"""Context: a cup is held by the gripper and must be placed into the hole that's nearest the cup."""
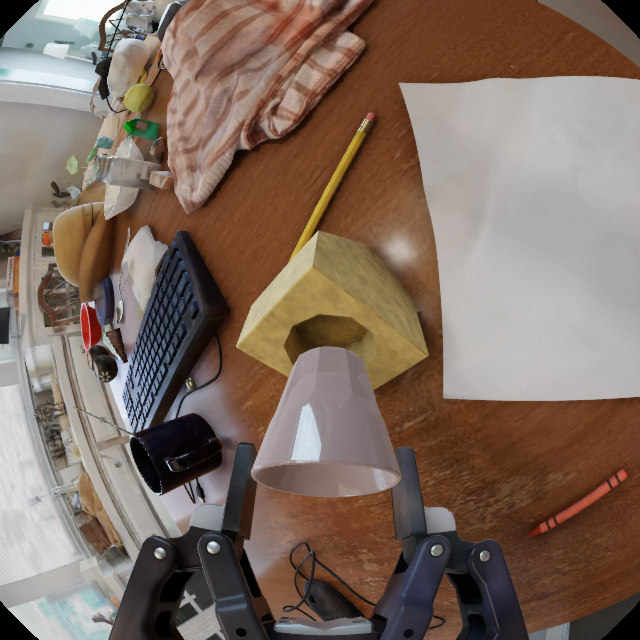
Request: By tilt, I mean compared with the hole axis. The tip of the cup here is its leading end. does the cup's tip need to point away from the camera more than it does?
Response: yes
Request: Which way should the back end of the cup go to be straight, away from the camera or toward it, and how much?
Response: Toward the camera, 5 degrees.
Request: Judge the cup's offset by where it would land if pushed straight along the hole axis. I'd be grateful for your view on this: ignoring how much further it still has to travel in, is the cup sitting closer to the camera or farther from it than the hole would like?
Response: farther
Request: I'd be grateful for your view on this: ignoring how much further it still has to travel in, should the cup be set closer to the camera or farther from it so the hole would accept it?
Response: closer
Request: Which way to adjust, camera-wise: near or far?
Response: Near.
